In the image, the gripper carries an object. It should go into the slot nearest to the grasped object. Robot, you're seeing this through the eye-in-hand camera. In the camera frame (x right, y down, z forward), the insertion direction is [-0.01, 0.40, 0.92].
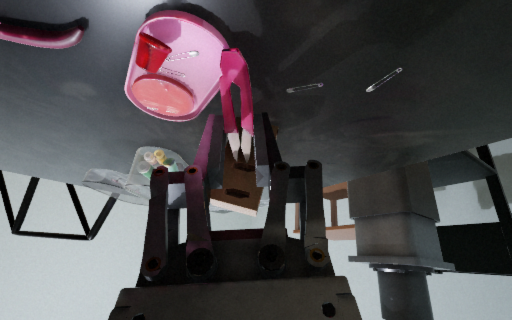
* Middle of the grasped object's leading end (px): (242, 163)
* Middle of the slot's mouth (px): (245, 167)
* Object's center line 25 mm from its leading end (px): (240, 140)
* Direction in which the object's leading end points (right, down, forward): [0.03, 0.77, 0.64]
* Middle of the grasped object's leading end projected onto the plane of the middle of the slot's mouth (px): (242, 165)
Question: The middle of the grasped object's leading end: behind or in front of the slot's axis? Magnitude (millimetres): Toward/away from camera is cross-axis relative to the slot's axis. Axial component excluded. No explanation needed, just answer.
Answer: 2 mm behind
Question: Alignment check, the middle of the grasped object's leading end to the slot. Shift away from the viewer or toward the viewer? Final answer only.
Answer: Toward
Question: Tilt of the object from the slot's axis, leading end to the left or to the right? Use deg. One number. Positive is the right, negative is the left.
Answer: 0
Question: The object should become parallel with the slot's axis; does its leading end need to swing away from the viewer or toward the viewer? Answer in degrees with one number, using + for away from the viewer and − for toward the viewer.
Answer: +27
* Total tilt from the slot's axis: 27 deg
